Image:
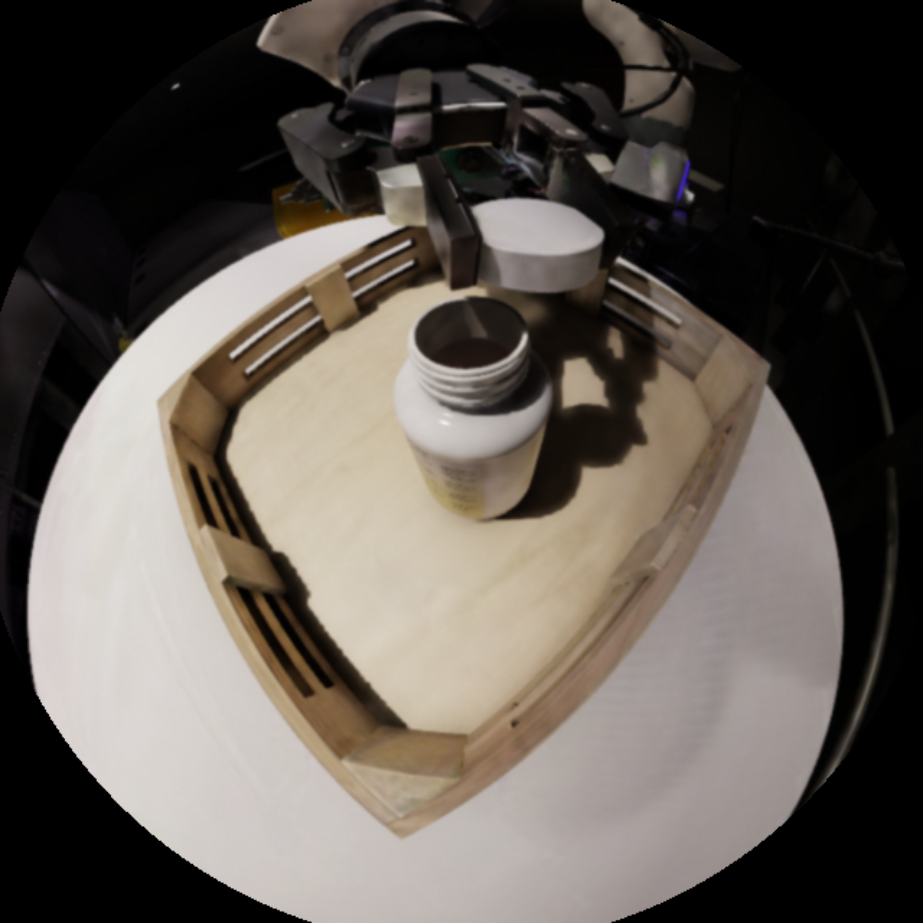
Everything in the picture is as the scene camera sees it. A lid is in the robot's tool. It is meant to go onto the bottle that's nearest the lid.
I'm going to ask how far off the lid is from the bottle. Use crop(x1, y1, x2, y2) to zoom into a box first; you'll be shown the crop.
crop(290, 130, 670, 510)
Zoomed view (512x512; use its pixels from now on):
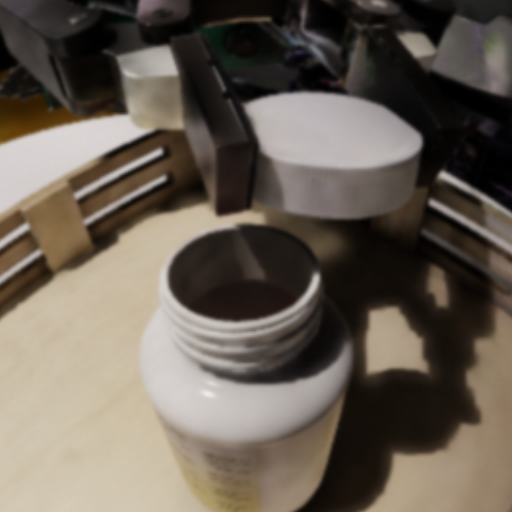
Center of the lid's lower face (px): (322, 168)
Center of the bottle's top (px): (240, 268)
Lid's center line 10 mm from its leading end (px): (324, 128)
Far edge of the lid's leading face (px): (316, 132)
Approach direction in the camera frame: [0.07, 0.45, 0.89]
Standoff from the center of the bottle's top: 16 mm
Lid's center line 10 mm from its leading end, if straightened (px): (324, 128)
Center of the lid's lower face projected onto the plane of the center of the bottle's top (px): (318, 226)
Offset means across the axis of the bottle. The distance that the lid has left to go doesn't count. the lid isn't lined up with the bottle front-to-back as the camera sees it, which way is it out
back, away from the camera
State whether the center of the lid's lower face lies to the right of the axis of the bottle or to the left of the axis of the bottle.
Right
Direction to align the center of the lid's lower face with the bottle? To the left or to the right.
Left
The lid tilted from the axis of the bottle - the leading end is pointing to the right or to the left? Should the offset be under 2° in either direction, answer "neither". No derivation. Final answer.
neither
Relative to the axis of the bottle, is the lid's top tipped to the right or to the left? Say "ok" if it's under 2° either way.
ok
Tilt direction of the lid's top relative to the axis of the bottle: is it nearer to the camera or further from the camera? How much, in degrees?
Nearer, 1°
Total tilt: 1°
